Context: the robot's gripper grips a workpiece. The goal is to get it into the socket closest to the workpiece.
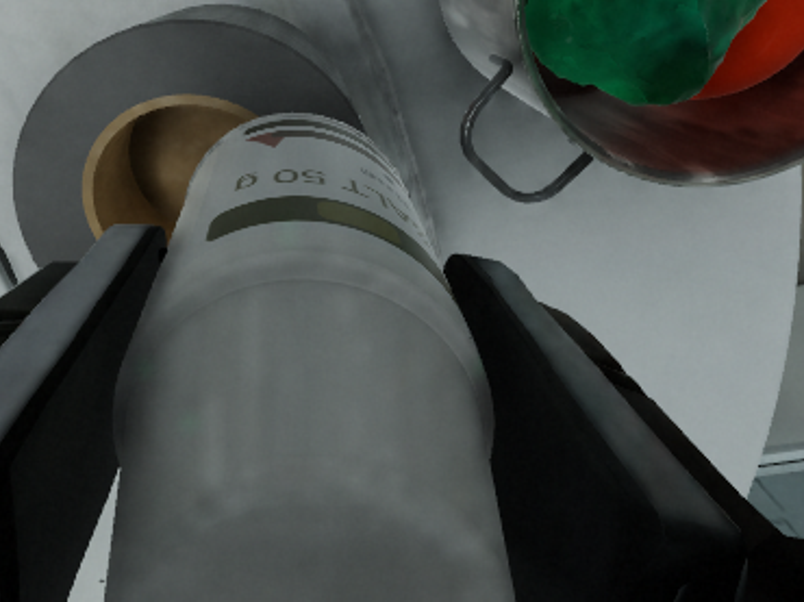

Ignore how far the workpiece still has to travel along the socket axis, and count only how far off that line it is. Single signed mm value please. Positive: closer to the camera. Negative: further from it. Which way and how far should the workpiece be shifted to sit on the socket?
-11.4
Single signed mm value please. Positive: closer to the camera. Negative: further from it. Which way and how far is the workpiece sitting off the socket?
11.4
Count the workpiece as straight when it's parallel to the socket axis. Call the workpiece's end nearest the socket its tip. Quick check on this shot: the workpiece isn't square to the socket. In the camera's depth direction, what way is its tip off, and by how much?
Away from the camera, 4°
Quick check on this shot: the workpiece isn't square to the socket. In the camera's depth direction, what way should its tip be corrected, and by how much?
Toward the camera, 4°
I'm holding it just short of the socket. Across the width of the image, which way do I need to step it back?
To the left.
